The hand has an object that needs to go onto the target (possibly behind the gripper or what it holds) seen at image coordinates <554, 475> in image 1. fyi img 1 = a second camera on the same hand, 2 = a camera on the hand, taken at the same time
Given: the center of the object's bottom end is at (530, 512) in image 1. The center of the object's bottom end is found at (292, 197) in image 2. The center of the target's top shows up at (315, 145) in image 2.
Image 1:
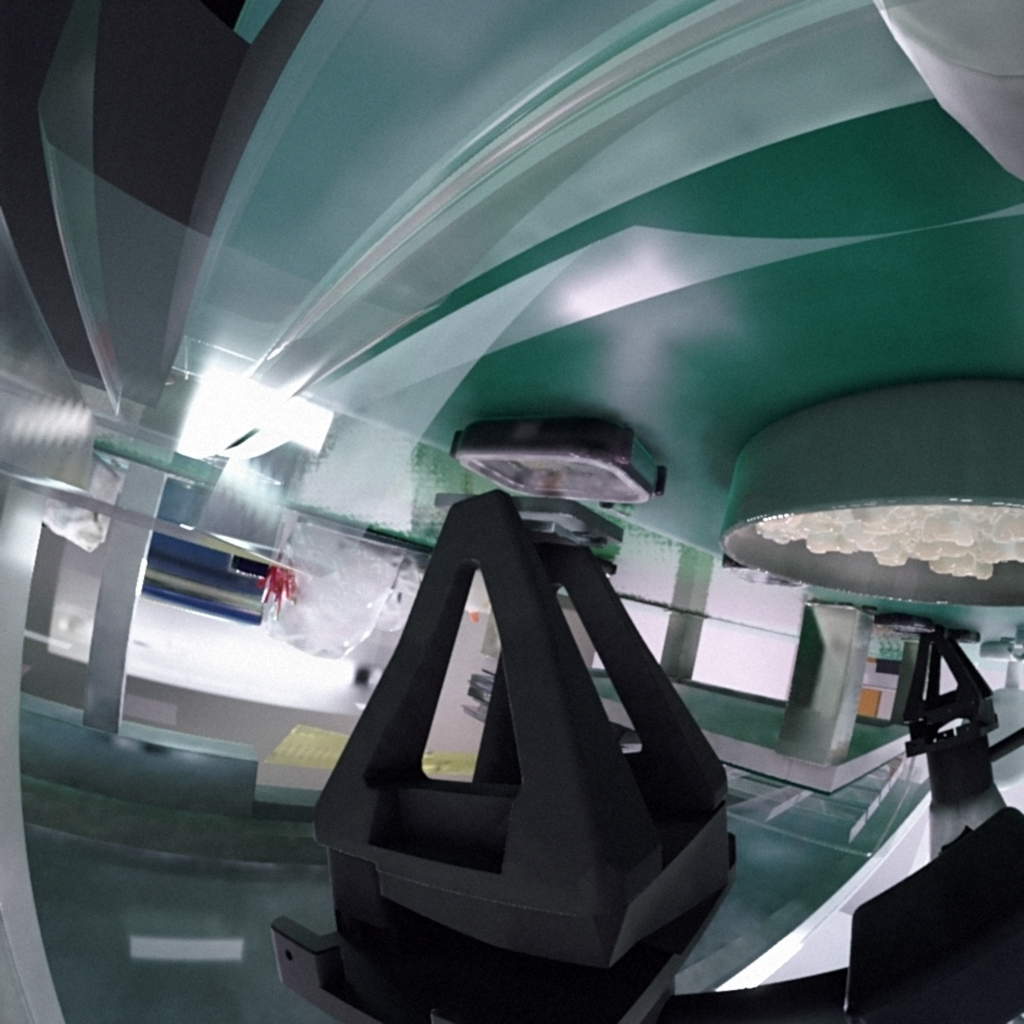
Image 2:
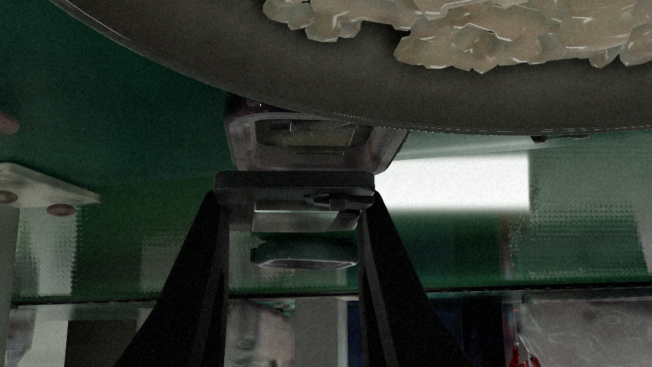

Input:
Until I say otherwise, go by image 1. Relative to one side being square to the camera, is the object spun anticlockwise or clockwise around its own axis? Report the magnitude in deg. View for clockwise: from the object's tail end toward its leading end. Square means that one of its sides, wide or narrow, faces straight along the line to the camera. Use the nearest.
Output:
anticlockwise, 34°
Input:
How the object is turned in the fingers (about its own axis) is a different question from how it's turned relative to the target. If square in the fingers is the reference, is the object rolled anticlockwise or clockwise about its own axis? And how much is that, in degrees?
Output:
clockwise, 1°
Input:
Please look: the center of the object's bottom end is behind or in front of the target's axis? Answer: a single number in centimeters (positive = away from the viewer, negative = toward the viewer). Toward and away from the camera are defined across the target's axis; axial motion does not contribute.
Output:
-0.28
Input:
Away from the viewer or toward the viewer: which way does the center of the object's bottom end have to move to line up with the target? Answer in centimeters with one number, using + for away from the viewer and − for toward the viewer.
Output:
0.28
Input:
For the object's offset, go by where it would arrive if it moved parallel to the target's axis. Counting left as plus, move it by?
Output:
-3.8 mm
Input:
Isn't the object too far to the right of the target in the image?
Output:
No
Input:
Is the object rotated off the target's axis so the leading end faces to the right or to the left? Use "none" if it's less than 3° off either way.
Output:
none
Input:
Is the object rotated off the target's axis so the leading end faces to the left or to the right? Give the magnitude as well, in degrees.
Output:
left, 1°
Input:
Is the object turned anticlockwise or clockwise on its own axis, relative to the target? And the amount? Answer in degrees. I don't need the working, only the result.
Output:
anticlockwise, 1°
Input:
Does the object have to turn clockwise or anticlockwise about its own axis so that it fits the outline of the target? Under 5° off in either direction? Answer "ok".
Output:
ok
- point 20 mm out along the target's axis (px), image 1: (538, 555)
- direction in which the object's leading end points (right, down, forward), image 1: [0.19, -0.97, 0.18]
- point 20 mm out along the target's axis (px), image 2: (315, 241)
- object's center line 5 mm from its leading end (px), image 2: (293, 221)
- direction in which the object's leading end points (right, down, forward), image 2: [-0.02, -0.96, 0.27]
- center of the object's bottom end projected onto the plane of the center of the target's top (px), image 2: (293, 147)
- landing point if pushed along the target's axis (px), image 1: (539, 469)
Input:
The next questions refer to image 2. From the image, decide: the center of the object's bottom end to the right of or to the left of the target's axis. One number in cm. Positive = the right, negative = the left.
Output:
-0.45
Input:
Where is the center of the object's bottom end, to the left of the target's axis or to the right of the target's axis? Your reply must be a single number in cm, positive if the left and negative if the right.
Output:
0.45
